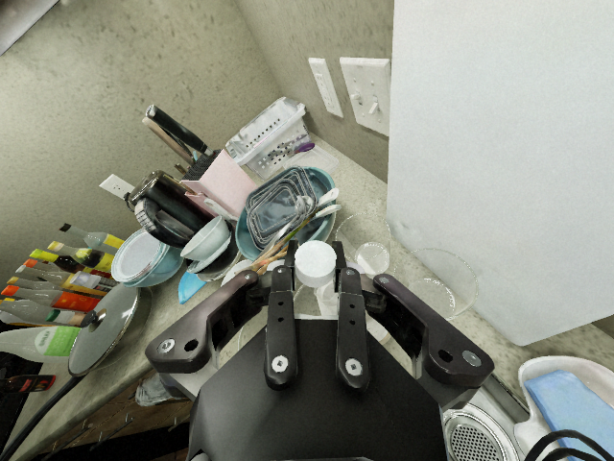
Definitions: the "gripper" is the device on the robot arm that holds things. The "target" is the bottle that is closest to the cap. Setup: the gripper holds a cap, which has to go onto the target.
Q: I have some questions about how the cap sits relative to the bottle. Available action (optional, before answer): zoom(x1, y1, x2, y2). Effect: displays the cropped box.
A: zoom(280, 230, 380, 330)
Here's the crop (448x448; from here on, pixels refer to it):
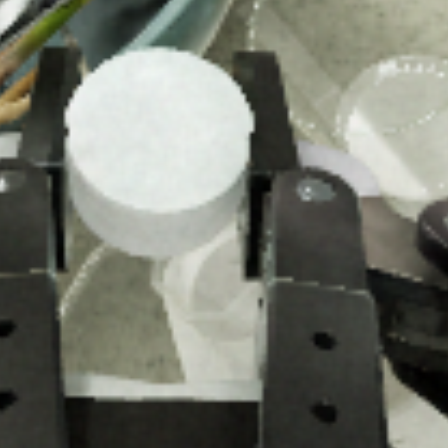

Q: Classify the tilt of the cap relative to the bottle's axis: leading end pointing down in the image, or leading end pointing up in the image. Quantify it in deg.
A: down, 3 deg

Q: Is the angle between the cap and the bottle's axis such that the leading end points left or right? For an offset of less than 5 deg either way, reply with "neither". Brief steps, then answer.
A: Leading end at (155, 173)
10 mm back along its center line: (158, 145)
If it were straight, that would be at (130, 151)
The difference has a component of 25.4 px right
At about 5.7 px/mm, that's 25.4 / 5.7 = 4.5 mm
Its rear end leans asin(4.5 / 10) = 27° that way, so its leading end points left
Final answer: left

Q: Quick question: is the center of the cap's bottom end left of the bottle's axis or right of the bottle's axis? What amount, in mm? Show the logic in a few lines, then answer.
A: Leading end at (155, 173), bottle at (205, 259)
Gap along the axis ≈ 38.2 mm
Pushed straight on, it lands at (233, 241)
Its miss has a component of 29.2 px right
Scale that way ≈ 4.66 px/mm
Offset = 29.2 / 4.66 = 6.3 mm
Final answer: right, 6.3 mm

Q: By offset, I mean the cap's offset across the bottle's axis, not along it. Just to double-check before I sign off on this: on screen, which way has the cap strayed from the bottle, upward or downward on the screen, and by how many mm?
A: Upward, 2.8 mm

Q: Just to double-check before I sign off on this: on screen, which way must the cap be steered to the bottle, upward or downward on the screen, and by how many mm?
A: Downward, 2.8 mm

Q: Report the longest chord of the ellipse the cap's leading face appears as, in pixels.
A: 177 px

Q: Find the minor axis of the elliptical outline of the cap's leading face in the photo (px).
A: 159 px

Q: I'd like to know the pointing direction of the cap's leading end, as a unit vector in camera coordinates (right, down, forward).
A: [0.00, 0.61, 0.79]

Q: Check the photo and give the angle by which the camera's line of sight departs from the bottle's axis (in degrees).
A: 27 deg

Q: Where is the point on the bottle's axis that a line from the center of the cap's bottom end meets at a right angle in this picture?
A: (123, 194)
